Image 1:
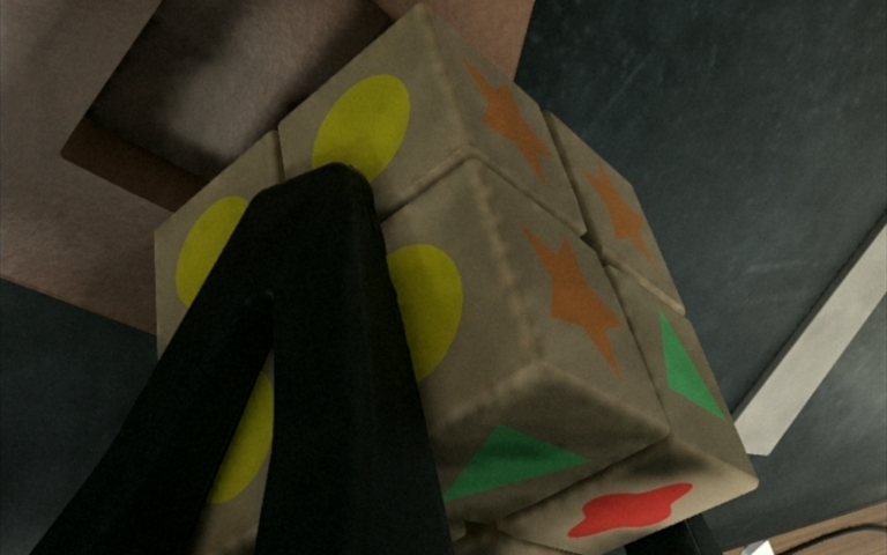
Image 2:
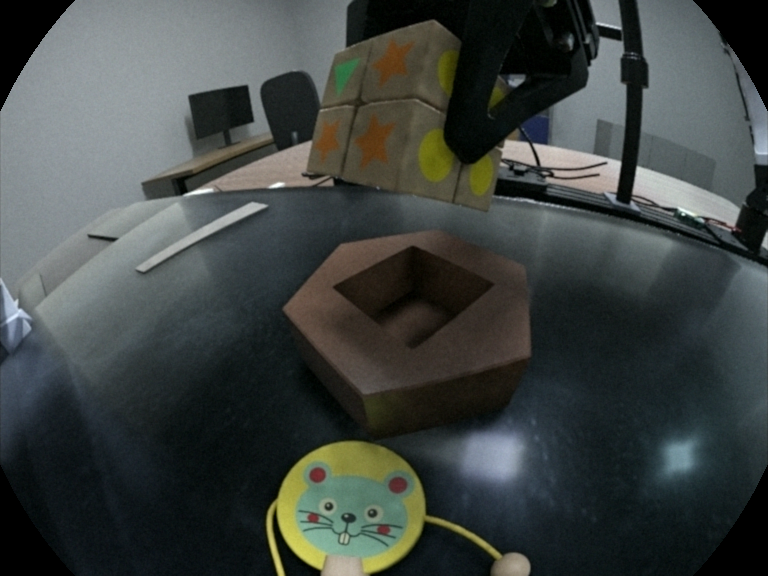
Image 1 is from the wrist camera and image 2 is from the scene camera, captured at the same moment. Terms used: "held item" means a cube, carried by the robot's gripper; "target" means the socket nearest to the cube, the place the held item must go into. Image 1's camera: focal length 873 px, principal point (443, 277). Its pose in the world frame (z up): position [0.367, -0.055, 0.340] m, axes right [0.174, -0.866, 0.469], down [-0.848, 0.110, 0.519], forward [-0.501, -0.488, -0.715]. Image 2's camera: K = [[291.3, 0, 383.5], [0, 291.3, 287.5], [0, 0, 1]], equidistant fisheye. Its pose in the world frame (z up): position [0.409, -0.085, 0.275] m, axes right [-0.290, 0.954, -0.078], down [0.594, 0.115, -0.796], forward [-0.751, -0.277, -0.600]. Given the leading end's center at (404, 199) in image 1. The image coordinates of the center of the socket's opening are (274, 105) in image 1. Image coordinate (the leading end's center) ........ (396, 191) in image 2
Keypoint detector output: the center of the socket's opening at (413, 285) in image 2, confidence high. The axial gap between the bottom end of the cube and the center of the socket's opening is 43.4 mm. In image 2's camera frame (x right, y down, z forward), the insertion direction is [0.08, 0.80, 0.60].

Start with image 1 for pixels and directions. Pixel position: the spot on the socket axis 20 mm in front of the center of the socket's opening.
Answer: (314, 151)

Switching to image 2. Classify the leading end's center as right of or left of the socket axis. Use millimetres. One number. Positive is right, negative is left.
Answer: -5.0

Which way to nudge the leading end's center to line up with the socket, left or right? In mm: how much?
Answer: right, 5.0 mm

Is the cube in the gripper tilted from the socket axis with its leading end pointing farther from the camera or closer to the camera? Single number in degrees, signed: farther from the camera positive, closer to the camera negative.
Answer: -18

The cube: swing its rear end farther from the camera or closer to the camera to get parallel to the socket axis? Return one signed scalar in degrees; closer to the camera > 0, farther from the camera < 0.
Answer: 18

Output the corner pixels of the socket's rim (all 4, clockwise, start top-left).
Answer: (330, 286), (413, 244), (496, 283), (412, 350)

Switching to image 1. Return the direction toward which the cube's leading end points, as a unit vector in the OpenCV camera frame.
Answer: [-0.20, -0.80, 0.57]

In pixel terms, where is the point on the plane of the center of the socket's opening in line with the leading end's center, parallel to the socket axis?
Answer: (298, 89)

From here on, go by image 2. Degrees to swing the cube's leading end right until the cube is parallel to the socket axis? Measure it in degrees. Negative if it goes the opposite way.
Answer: 16

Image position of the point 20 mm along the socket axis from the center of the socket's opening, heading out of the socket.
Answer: (412, 245)

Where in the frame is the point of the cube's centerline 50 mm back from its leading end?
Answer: (426, 66)

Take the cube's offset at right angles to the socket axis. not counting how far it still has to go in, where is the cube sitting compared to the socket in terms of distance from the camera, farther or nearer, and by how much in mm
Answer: nearer, 1.8 mm

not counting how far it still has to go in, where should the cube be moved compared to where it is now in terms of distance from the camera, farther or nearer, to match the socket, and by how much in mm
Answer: farther, 1.8 mm

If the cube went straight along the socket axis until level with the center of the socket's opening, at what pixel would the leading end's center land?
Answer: (402, 288)
